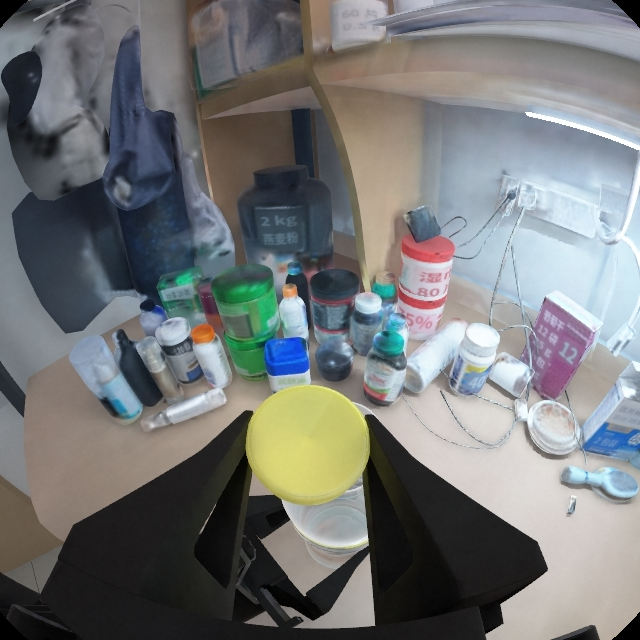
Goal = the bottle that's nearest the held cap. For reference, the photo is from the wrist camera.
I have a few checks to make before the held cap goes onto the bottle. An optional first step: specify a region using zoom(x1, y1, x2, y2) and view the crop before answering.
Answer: zoom(140, 360, 420, 640)
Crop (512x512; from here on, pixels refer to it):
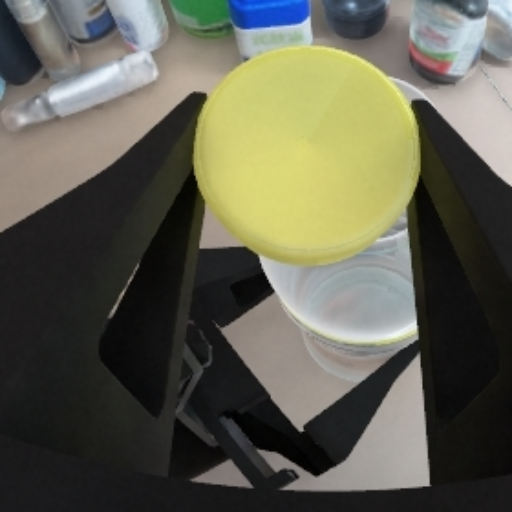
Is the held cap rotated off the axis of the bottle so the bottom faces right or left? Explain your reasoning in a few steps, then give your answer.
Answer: Bottom at (306, 167)
10 mm back along its center line: (306, 155)
If it were straight, that would be at (301, 144)
The difference has a component of 4.4 px right
At about 5.25 px/mm, that's 4.4 / 5.25 = 0.8 mm
Its top leans asin(0.8 / 10) = 5° that way, so its bottom points left
Final answer: left
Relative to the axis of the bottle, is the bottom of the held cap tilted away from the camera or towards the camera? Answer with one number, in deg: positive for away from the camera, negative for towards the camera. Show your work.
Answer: If it were straight, the held cap would be seen about 29° from end-on
It's seen about 14° from end-on
Its top leans 29 - 14 = 15° towards the camera, so its bottom points away from the camera
Final answer: 15
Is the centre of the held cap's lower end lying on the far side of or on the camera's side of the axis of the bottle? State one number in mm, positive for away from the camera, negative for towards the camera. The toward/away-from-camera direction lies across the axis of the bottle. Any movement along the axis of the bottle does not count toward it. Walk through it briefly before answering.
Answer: Bottom at (306, 167), bottle at (367, 133)
Gap along the axis ≈ 11.1 mm
Pushed straight on, it lands at (311, 190)
Its miss has a component of 51.0 px towards the camera
Scale that way ≈ 3.73 px/mm
Offset = 51.0 / 3.73 = 13.7 mm
Final answer: -13.7
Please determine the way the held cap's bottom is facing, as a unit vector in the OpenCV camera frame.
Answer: [-0.04, 0.64, 0.77]
